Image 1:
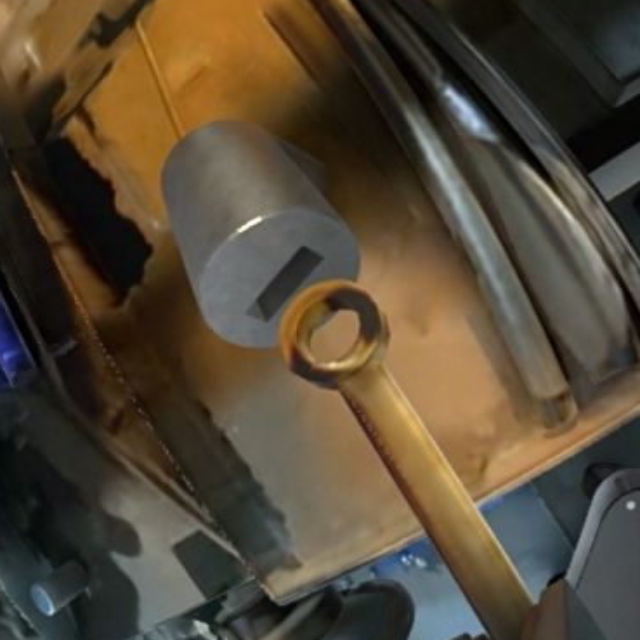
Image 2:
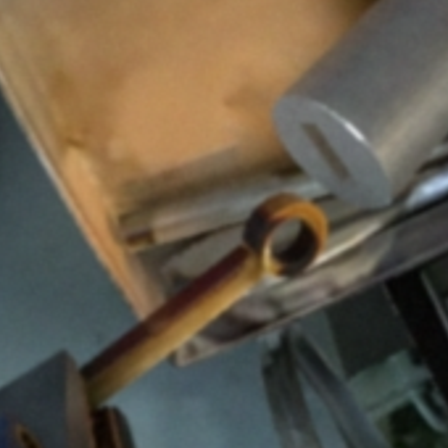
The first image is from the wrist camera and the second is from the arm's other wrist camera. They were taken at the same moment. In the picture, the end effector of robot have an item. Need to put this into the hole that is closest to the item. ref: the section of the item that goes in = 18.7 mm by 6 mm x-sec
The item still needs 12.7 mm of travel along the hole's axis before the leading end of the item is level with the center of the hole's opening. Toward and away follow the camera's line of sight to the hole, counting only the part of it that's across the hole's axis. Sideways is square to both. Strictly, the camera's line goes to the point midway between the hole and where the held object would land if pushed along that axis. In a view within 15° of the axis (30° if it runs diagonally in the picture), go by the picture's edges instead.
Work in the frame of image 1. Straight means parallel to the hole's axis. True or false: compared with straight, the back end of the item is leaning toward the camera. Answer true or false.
false

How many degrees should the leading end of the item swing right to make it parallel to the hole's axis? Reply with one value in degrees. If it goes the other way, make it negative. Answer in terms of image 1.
2

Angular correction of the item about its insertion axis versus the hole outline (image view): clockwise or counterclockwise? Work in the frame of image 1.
counterclockwise

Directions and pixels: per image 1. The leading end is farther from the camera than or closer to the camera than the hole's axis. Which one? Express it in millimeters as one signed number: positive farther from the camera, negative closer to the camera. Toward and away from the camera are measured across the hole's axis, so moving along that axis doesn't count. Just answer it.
-6

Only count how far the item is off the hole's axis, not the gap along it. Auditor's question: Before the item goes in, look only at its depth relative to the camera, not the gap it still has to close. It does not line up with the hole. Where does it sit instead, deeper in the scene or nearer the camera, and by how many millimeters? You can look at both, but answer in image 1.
Nearer the camera, 6 mm

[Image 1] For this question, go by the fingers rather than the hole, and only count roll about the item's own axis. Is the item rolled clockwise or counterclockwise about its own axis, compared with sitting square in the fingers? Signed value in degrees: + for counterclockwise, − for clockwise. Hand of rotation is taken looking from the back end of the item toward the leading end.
-13
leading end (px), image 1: (309, 297)
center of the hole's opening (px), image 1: (283, 285)
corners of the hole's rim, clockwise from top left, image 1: (302, 244), (324, 257), (267, 323), (243, 313)
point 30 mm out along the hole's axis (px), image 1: (341, 388)
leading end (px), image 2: (316, 209)
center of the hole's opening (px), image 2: (329, 155)
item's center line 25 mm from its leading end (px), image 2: (232, 278)
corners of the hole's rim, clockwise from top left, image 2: (299, 123), (315, 124), (359, 186), (342, 184)
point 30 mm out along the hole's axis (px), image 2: (244, 243)
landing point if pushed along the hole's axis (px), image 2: (350, 172)
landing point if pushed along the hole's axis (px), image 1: (286, 260)

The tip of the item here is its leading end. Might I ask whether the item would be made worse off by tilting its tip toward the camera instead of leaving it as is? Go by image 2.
Yes

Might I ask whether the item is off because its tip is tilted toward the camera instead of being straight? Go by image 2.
Yes
